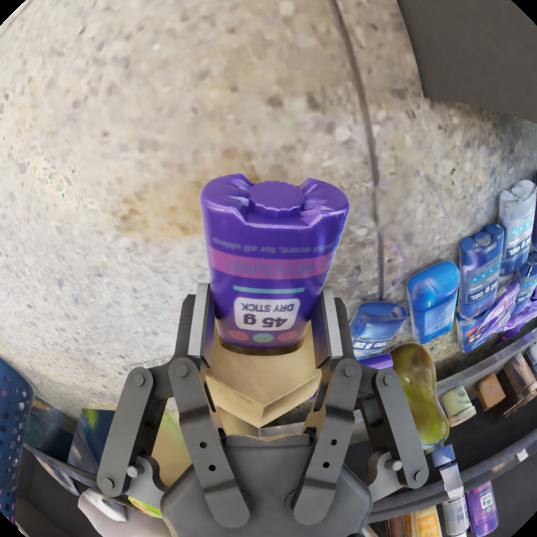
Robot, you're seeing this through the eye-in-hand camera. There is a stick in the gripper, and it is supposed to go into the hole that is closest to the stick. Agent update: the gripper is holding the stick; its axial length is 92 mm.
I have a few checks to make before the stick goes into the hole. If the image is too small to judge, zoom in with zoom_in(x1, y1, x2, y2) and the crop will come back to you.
zoom_in(70, 170, 350, 450)
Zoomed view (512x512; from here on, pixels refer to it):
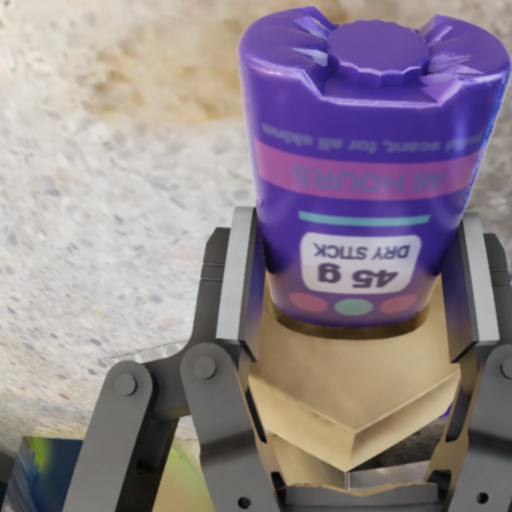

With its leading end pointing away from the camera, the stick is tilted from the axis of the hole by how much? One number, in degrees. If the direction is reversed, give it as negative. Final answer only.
+9.5

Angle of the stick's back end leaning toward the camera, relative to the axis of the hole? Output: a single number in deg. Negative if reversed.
+9.5

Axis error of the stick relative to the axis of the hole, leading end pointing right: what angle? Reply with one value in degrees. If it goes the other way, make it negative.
+0.2

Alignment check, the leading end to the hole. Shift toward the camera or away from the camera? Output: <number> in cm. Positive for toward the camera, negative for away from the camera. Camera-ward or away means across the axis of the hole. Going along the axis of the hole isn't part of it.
+0.24
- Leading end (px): (350, 289)
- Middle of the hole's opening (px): (349, 302)
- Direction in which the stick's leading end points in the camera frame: [-0.08, 0.67, 0.74]
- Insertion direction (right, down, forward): [-0.09, 0.78, 0.62]
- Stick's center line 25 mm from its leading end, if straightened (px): (356, 236)
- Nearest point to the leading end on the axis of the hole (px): (350, 294)
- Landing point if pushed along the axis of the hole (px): (349, 297)
